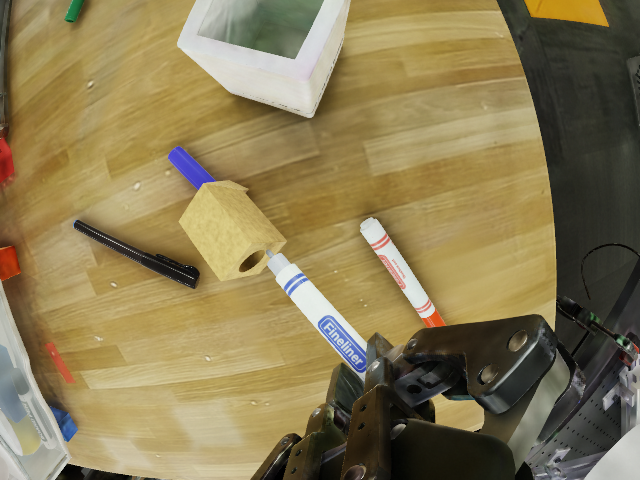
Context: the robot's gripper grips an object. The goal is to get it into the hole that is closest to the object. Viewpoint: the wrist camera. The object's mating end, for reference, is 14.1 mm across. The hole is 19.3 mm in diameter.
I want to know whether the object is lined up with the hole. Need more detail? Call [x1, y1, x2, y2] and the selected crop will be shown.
[210, 190, 330, 310]
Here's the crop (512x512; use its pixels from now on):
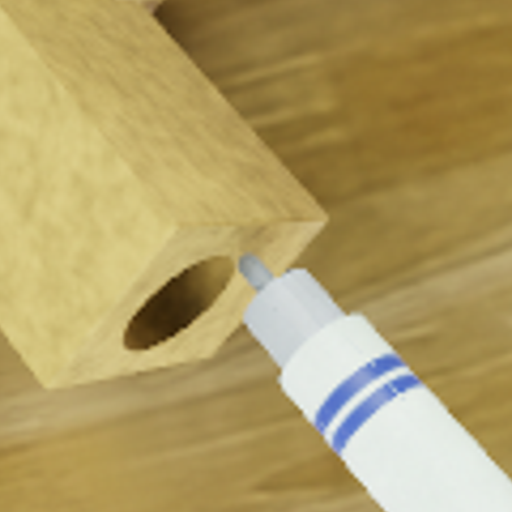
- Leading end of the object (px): (242, 256)
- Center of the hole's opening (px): (179, 304)
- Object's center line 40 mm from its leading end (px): (430, 477)
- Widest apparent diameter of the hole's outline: 140 px
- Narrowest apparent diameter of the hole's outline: 48 px
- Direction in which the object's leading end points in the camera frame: [-0.65, -0.68, 0.33]
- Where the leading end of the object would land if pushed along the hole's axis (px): (238, 251)
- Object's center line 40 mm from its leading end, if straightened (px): (435, 478)

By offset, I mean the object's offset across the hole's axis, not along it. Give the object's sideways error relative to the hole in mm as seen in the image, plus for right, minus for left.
+10.7 mm

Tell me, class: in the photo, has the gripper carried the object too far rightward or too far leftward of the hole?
It has carried it too far rightward.

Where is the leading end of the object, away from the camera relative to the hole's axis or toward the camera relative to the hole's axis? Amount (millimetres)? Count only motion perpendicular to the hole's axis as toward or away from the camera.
Toward, 1.0 mm

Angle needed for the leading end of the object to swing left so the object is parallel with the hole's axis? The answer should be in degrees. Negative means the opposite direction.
1

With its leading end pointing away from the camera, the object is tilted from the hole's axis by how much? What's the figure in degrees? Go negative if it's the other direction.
5

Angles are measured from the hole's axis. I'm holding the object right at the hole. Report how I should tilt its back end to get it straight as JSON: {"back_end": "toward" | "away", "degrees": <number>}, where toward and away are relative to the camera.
{"back_end": "away", "degrees": 5}
